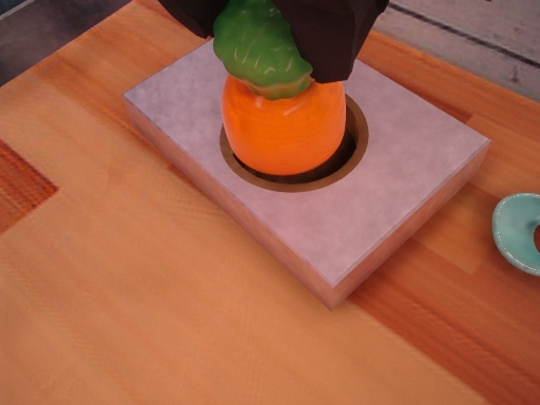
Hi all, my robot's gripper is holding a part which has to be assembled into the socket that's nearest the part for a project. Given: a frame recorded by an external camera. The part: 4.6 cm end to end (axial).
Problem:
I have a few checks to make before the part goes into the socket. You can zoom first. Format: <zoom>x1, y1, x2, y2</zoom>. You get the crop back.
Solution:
<zoom>160, 0, 490, 330</zoom>
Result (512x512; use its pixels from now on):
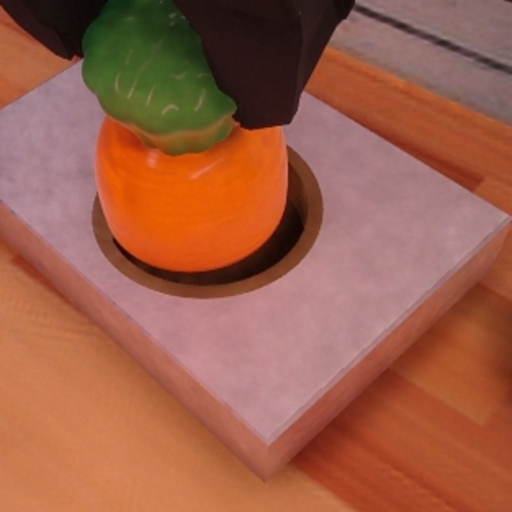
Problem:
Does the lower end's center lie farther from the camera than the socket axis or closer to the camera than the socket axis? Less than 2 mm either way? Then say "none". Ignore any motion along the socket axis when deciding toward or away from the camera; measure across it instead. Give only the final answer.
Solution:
none
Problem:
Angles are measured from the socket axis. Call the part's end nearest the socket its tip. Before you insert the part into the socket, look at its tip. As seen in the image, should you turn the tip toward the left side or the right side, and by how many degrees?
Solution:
The left side, 2 degrees
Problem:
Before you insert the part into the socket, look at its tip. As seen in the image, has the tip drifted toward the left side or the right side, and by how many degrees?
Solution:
The right side, 2 degrees
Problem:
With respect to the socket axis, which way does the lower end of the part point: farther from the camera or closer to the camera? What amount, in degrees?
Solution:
farther, 6°
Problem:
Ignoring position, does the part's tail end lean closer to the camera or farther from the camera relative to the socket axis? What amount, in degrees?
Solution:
closer, 6°
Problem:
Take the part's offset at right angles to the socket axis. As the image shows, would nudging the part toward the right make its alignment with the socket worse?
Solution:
No
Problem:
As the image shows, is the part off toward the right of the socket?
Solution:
No
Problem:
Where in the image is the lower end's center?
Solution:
(194, 195)
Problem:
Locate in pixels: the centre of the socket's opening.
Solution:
(205, 203)
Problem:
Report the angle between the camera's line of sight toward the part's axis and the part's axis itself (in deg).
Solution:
37°
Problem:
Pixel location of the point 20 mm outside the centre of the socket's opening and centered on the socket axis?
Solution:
(202, 130)
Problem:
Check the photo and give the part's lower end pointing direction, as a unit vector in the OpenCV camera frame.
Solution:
[0.11, 0.47, 0.88]
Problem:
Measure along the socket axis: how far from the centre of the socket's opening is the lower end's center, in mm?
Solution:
3.3 mm
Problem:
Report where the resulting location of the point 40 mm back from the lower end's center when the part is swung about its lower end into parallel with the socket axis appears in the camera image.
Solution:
(184, 25)
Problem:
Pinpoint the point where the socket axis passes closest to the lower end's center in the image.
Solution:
(205, 192)
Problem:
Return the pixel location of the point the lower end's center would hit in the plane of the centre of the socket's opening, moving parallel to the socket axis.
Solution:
(195, 206)
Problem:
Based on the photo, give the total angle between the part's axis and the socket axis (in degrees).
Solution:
6°
